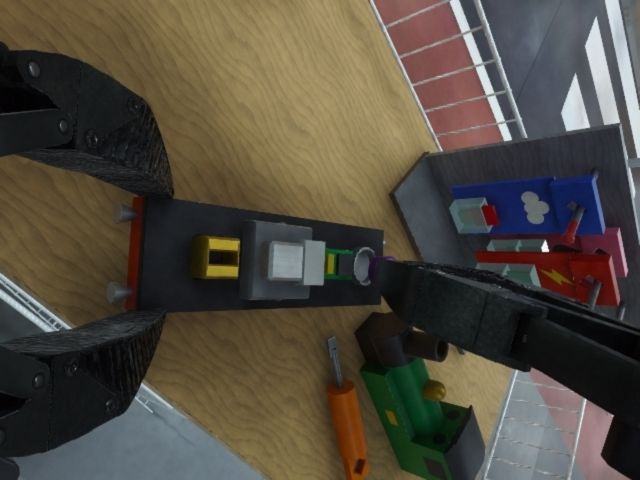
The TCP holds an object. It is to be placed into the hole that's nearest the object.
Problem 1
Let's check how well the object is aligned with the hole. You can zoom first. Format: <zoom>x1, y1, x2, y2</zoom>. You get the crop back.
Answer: <zoom>320, 200, 420, 300</zoom>
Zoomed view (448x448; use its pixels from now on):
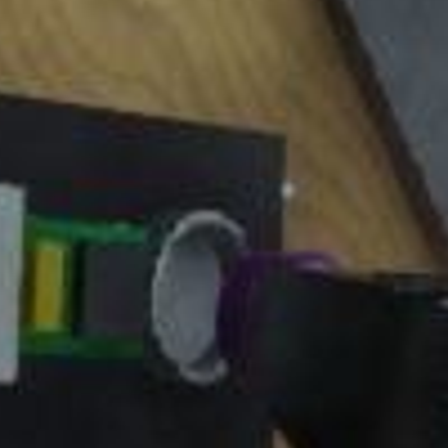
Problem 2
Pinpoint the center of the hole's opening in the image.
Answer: (207, 297)
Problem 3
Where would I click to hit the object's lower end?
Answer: (256, 320)
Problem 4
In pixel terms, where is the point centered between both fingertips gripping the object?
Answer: (296, 311)
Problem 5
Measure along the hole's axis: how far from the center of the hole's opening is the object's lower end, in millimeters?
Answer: 6.8 mm
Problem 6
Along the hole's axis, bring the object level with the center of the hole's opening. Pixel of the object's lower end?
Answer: (215, 318)
